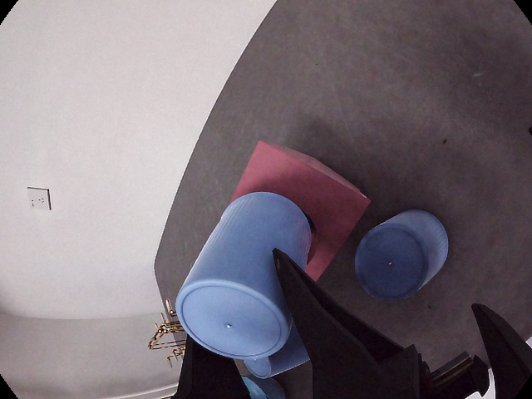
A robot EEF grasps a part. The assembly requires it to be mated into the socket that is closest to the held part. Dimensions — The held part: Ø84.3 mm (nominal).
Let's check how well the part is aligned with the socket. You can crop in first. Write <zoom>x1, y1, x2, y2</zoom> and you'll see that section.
<zoom>130, 140, 360, 370</zoom>
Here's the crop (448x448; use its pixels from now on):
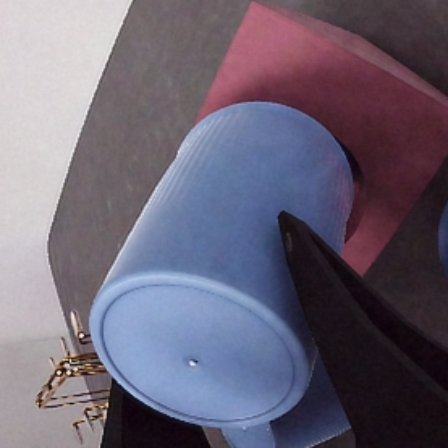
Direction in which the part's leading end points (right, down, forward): [0.15, -0.24, 0.96]
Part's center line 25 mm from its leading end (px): (251, 215)

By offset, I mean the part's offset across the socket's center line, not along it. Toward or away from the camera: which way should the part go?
Away from the camera

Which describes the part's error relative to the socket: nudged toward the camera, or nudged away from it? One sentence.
It's nudged toward the camera.
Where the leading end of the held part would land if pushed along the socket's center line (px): (270, 168)
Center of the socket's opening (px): (284, 197)
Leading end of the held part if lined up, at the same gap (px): (277, 223)
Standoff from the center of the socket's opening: 28.2 mm
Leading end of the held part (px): (261, 190)
